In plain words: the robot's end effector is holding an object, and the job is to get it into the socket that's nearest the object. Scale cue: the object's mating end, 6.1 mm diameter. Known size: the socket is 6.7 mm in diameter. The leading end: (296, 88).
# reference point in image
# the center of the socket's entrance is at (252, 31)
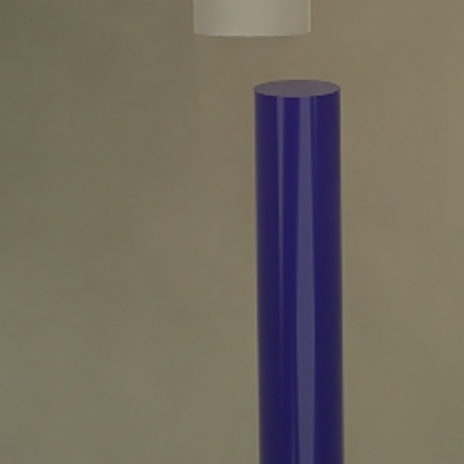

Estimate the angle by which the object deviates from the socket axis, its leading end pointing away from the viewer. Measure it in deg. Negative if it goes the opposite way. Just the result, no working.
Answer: -4
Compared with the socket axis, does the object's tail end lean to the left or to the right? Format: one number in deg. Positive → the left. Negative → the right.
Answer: -1
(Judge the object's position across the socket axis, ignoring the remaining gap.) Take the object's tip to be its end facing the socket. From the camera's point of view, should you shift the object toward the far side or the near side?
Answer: The far side
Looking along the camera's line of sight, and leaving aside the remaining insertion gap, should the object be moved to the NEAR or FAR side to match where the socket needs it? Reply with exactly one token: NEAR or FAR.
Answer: FAR
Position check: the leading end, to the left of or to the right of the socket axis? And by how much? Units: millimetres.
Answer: right, 3.1 mm
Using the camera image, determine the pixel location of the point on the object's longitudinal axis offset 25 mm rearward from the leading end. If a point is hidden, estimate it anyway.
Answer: (301, 424)
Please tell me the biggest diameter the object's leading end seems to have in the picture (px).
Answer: 87 px
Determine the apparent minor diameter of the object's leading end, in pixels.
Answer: 17 px
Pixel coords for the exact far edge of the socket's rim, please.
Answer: (253, 27)
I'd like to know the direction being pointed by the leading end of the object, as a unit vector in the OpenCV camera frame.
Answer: [-0.01, -0.98, -0.21]
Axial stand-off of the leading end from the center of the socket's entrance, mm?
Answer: 3.7 mm
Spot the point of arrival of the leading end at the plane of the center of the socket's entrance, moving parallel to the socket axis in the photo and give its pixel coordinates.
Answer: (296, 34)
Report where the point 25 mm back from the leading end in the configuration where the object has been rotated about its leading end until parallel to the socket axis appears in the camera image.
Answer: (297, 435)
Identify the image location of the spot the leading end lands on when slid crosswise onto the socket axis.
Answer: (252, 82)
